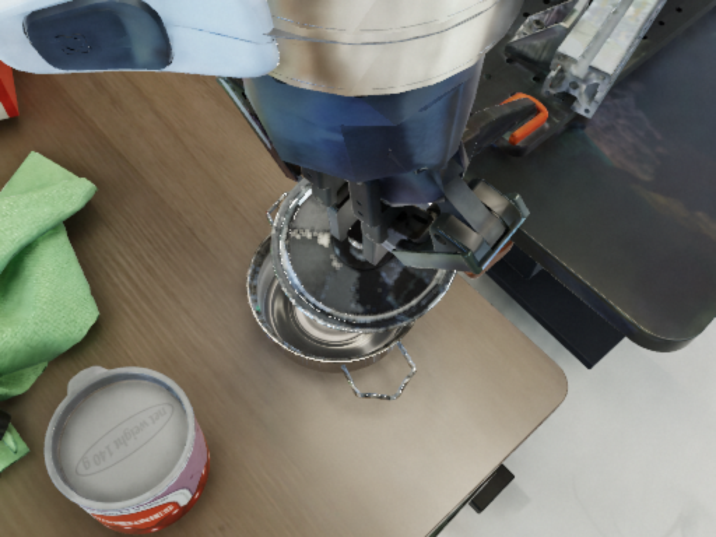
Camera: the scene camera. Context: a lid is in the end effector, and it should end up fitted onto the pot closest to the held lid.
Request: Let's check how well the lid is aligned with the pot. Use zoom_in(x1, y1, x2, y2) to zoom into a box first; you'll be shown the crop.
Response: zoom_in(150, 30, 550, 430)
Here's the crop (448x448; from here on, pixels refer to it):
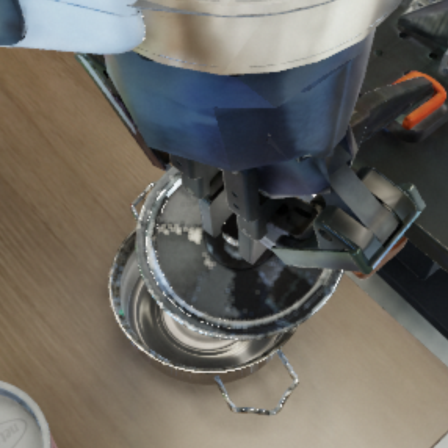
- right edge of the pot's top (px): (309, 289)

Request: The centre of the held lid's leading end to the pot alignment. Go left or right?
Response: left

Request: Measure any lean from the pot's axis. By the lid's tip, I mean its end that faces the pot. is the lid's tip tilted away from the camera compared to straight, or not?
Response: yes

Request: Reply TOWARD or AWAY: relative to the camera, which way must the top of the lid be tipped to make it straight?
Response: AWAY
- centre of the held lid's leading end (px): (242, 237)
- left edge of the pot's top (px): (108, 273)

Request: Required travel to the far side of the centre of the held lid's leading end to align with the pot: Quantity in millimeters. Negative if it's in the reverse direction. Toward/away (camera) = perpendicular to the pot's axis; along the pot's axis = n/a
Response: -4
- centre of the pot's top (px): (208, 281)
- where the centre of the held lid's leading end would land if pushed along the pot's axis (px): (237, 277)
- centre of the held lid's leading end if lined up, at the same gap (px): (211, 241)
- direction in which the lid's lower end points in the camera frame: [0.07, 0.34, 0.94]
